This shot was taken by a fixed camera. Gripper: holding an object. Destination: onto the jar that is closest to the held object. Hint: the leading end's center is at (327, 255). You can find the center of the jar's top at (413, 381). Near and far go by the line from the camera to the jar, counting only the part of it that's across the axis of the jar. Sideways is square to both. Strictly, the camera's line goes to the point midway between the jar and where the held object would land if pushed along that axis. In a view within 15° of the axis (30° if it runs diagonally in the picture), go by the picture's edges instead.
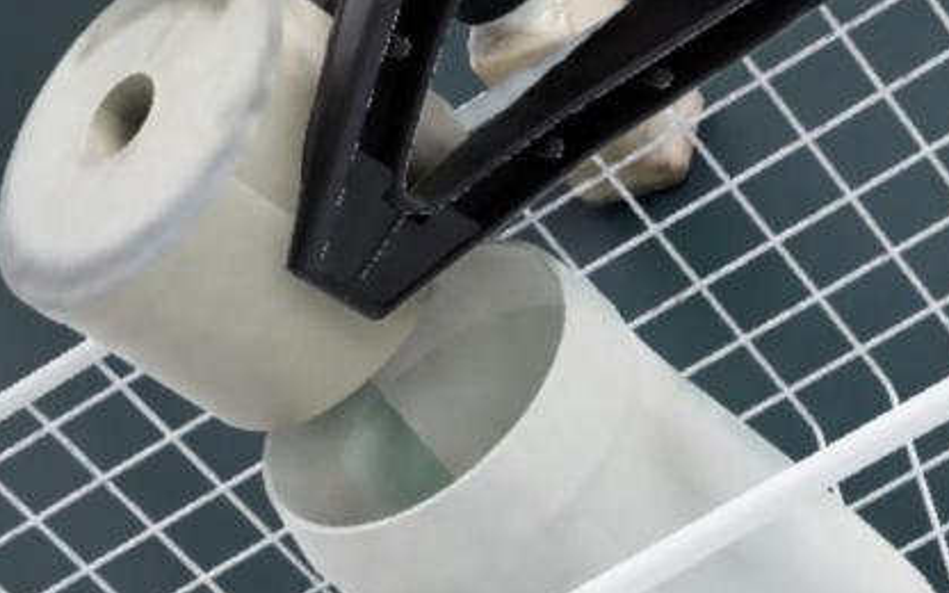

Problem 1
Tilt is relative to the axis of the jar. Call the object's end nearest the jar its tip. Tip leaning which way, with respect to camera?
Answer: Away from the camera.
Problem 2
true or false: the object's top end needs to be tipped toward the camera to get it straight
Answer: false
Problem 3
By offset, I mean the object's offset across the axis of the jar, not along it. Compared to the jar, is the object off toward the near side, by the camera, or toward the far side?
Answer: Toward the far side, 25.7 mm.
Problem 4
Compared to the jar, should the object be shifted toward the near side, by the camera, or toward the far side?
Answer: Toward the near side, 25.7 mm.
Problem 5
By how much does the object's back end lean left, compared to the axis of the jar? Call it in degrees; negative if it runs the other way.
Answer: 11
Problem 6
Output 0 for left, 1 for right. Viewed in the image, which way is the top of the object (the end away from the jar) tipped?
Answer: 0
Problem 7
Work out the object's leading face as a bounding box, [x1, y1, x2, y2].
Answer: [190, 87, 471, 431]
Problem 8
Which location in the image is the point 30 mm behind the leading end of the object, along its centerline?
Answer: (157, 141)
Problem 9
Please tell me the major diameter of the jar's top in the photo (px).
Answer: 376 px
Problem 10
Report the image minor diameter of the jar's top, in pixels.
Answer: 211 px
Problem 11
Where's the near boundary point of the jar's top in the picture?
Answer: (488, 464)
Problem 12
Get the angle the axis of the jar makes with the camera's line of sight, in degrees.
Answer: 56 degrees
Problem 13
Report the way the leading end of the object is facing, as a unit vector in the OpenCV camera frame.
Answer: [0.67, 0.47, 0.57]
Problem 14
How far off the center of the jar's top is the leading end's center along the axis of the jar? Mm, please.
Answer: 5.9 mm
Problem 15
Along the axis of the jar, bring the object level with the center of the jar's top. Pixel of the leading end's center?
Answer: (353, 284)
